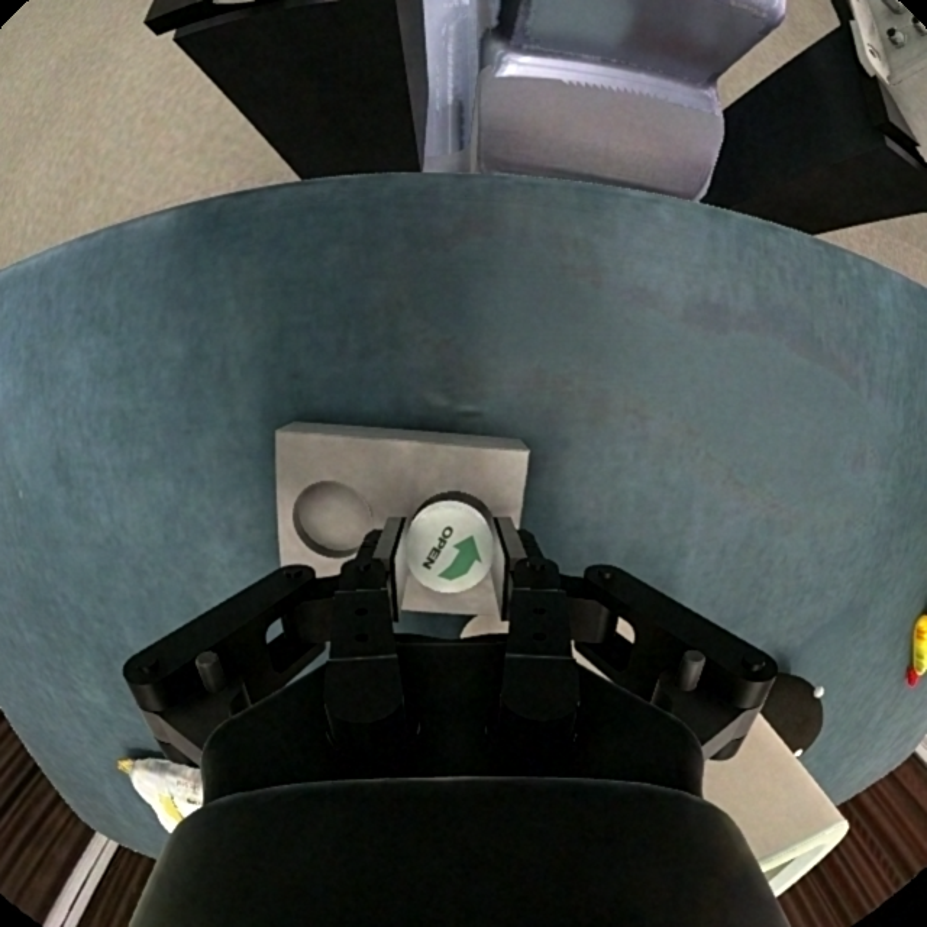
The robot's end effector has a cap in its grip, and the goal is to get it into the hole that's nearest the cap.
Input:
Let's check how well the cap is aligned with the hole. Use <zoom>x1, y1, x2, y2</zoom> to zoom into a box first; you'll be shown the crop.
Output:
<zoom>360, 420, 540, 600</zoom>
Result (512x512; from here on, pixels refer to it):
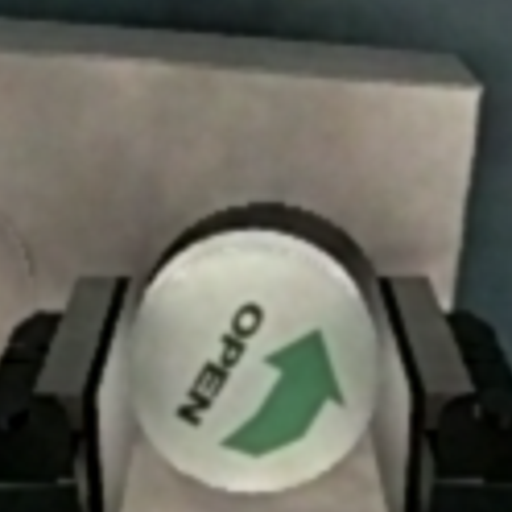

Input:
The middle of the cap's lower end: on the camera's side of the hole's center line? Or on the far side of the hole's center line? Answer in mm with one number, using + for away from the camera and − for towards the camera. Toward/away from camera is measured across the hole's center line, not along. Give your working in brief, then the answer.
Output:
Leading end at (252, 349), hole at (263, 317)
Gap along the axis ≈ 17.1 mm
Pushed straight in, it lands at (252, 301)
Its miss has a component of 16.8 px towards the camera
Scale that way ≈ 6.3 px/mm
Offset = 16.8 / 6.3 = 2.7 mm
Final answer: -2.7

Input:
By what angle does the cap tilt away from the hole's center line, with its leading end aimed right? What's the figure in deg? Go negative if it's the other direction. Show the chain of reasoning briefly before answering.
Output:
Leading end at (252, 349)
10 mm back along its center line: (253, 366)
If it were straight, that would be at (253, 382)
The difference has a component of 0.4 px right
At about 7.98 px/mm, that's 0.4 / 7.98 = 0.1 mm
Its back end leans asin(0.1 / 10) = 1° that way, so its leading end points left
Final answer: -1

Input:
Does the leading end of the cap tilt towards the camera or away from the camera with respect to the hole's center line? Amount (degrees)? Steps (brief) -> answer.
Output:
If it were straight, the cap would be seen about 24° from end-on
It's seen about 12° from end-on
Its back end leans 24 - 12 = 12° towards the camera, so its leading end points away from the camera
Final answer: 12° away
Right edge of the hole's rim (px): (384, 314)
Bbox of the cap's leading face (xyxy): [133, 230, 372, 463]
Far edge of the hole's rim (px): (266, 424)
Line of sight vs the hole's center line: 23°
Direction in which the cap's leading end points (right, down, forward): [-0.04, -0.03, 1.00]
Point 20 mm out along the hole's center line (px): (265, 376)
